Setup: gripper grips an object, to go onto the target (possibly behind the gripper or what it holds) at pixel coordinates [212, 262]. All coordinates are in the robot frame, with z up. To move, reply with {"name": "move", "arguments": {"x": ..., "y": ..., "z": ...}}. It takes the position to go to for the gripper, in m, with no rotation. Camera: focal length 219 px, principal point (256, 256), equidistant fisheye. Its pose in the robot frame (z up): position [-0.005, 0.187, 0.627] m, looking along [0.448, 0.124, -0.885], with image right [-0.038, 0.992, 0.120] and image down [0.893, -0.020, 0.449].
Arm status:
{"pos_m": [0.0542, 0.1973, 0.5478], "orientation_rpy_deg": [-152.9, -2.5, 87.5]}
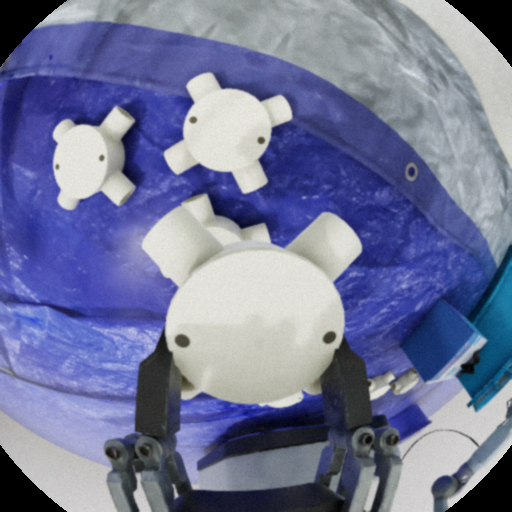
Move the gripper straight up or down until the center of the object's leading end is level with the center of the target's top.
{"name": "move", "arguments": {"x": 0.0542, "y": 0.1973, "z": 0.4626}}
